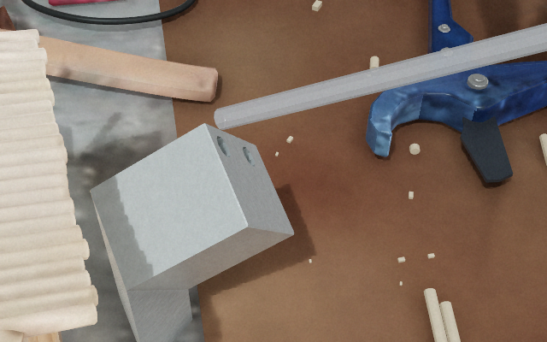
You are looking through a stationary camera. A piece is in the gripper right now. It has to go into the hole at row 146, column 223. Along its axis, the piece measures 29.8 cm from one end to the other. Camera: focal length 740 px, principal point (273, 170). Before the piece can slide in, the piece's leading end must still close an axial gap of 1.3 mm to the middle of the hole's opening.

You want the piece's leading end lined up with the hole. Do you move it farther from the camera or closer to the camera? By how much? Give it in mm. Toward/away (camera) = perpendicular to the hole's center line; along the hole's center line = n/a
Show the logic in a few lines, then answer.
Leading end at (219, 119), hole at (223, 146)
Gap along the axis ≈ 1.3 mm
Pushed straight in, it lands at (216, 121)
Its miss has a component of 6.0 px farther from the camera
Scale that way ≈ 0.93 px/mm
Offset = 6.0 / 0.93 = 6.5 mm
Answer: 6.5 mm closer
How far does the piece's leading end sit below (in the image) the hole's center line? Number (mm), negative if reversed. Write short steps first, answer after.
Leading end at (219, 119), hole at (223, 146)
Gap along the axis ≈ 1.3 mm
Pushed straight in, it lands at (216, 121)
Its miss has a component of 25.7 px up in the image
Scale that way ≈ 3.1 px/mm
Offset = 25.7 / 3.1 = 8.3 mm
Answer: -8.3
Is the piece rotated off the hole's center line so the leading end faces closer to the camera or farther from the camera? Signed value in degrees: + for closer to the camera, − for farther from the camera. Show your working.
If it were straight, the piece would be seen about 73° from end-on
It's seen about 61° from end-on
Its tail end leans 73 - 61 = 12° closer to the camera, so its leading end points farther from the camera
Answer: -12
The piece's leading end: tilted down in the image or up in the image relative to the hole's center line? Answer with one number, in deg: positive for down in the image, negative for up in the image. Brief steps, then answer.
Leading end at (219, 119)
50 mm back along its center line: (361, 83)
If it were straight, that would be at (352, 41)
The difference has a component of 40.4 px down in the image
At about 3.3 px/mm, that's 40.4 / 3.3 = 12.2 mm
Its tail end leans asin(12.2 / 50) = 14° that way, so its leading end points up in the image
Answer: -14
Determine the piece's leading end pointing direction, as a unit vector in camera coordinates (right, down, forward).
[-0.88, 0.18, 0.44]
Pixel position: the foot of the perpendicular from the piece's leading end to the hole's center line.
(226, 144)
